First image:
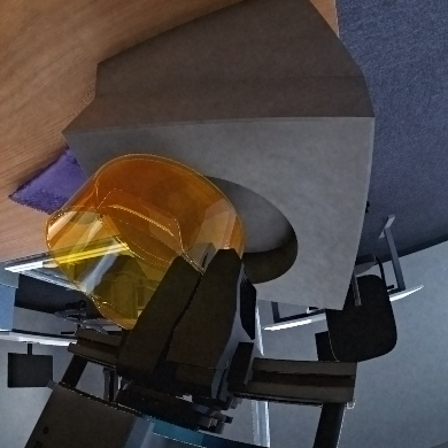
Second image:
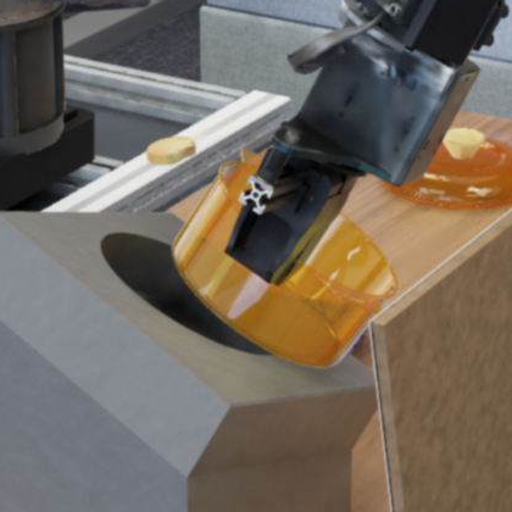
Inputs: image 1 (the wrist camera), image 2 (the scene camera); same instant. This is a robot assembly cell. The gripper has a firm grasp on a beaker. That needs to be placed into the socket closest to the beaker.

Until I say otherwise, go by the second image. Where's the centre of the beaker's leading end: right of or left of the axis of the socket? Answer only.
Right
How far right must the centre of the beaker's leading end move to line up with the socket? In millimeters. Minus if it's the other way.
-22.4
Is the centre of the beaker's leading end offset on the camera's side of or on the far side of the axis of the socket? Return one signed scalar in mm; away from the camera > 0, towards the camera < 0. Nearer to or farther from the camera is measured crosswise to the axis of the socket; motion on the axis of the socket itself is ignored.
12.9
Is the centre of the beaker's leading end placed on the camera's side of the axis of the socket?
No
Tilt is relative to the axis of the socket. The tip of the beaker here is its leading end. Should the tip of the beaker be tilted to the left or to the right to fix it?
The tip should be tilted to the right.
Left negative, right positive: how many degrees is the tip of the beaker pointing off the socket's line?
-5°
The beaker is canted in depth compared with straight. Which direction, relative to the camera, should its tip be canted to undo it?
Toward the camera
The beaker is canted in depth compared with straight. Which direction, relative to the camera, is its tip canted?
Away from the camera
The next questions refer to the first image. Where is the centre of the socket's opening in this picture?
x=214, y=239
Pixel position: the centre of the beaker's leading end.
x=164, y=222
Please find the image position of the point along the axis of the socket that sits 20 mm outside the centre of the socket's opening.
x=201, y=272
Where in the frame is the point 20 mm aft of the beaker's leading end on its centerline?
x=146, y=252
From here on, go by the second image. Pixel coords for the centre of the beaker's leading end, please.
x=255, y=304
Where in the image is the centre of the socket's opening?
x=194, y=293
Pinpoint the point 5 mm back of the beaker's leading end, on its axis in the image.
x=262, y=294
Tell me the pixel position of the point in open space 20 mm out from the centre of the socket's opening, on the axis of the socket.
x=219, y=250
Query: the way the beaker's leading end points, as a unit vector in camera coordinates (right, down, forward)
[-0.56, 0.77, 0.31]
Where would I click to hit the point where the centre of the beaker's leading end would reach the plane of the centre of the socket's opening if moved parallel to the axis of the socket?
x=249, y=313
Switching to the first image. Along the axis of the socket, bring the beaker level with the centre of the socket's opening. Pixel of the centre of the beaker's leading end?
x=168, y=214
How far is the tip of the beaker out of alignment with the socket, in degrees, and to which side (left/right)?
2 degrees, right
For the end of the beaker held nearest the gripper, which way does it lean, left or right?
left
